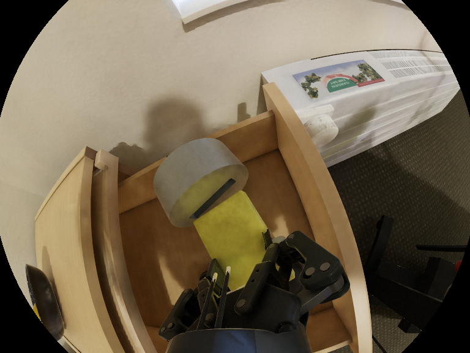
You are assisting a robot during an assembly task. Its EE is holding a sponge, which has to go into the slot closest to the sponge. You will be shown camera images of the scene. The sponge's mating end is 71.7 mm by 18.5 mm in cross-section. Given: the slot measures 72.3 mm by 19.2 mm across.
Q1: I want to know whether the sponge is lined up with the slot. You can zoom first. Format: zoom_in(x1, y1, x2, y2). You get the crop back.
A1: zoom_in(190, 150, 320, 280)
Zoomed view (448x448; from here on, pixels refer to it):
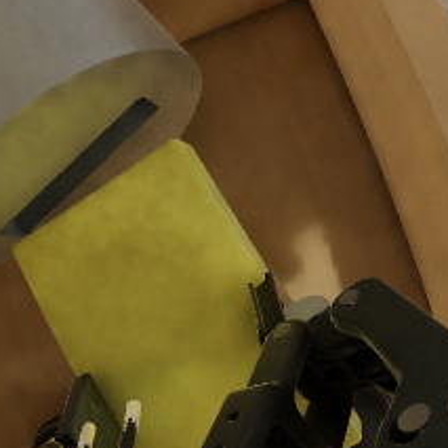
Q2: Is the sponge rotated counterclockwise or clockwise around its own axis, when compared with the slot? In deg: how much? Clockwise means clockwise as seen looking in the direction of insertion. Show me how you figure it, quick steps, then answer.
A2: Across its leading end, its midline runs from [22, 246] to [182, 138]
Matched to the slot, that would run from [22, 246] to [181, 138]
So it's rolled about 1° clockwise
Final answer: 1 deg clockwise
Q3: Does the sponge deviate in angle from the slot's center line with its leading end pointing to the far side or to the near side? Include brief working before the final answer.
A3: If it were straight, the sponge would be seen about 70° from end-on
It's seen about 75° from end-on
Its tail end leans 75 - 70 = 5° to the far side, so its leading end points to the near side
Final answer: near side
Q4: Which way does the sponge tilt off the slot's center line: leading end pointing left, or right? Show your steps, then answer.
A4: Leading end at [97, 196]
50 mm back along its center line: [170, 324]
If it were straight, that would be at [187, 312]
The difference has a component of 20.2 px left
At about 3.09 px/mm, that's 20.2 / 3.09 = 6.5 mm
Its tail end leans asin(6.5 / 50) = 7° that way, so its leading end points right
Final answer: right
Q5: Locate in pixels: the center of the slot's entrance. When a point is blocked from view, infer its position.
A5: [77, 172]
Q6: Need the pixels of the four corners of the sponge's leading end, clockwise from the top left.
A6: [8, 247], [174, 134], [189, 142], [34, 245]
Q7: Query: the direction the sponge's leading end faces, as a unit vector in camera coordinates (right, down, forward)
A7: [-0.50, -0.79, 0.35]
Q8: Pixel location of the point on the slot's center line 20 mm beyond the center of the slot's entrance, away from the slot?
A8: [109, 216]
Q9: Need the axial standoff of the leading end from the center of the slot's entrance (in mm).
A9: 11.5
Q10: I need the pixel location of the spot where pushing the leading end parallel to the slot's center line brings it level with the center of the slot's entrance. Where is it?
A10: [79, 171]
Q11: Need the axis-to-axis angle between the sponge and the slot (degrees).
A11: 9
